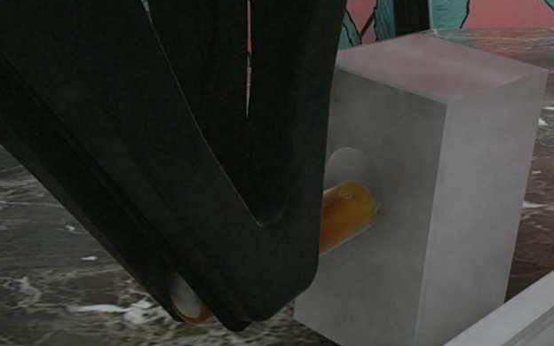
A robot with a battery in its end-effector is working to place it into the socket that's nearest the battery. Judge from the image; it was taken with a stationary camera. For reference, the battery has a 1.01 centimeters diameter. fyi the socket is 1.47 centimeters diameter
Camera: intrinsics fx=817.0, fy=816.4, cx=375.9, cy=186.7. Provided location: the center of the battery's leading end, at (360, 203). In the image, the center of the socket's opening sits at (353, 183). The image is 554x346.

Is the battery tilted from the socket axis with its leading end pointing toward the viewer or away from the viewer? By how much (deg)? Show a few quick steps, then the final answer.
If it were straight, the battery would be seen about 44° from end-on
It's seen about 45° from end-on
Its rear end leans 45 - 44 = 1° away from the viewer, so its leading end points toward the viewer
So: Toward, 1°
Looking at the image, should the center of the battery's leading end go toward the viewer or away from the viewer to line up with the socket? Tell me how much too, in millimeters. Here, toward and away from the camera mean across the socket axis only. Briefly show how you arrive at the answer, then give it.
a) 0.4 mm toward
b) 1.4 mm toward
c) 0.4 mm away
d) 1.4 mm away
Leading end at (360, 203), socket at (353, 183)
Gap along the axis ≈ 1.9 mm
Pushed straight in, it lands at (366, 200)
Its miss has a component of 5.3 px toward the viewer
Scale that way ≈ 3.69 px/mm
Offset = 5.3 / 3.69 = 1.4 mm
So: d
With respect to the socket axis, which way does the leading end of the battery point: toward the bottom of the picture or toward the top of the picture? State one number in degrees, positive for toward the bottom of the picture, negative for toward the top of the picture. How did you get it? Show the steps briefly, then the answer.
Leading end at (360, 203)
30 mm back along its center line: (247, 262)
If it were straight, that would be at (245, 253)
The difference has a component of 9.7 px toward the bottom of the picture
At about 6.0 px/mm, that's 9.7 / 6.0 = 1.6 mm
Its rear end leans asin(1.6 / 30) = 3° that way, so its leading end points toward the top of the picture
So: -3
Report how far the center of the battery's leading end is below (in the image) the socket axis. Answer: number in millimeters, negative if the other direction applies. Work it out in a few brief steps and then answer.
Leading end at (360, 203), socket at (353, 183)
Gap along the axis ≈ 1.9 mm
Pushed straight in, it lands at (366, 200)
Its miss has a component of 20.4 px toward the bottom of the picture
Scale that way ≈ 5.1 px/mm
Offset = 20.4 / 5.1 = 4.0 mm
So: 4.0
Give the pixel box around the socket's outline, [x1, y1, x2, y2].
[325, 147, 382, 219]
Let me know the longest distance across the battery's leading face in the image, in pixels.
51 px
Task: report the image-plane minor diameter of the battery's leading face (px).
36 px
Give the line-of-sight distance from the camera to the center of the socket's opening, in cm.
16.1 cm
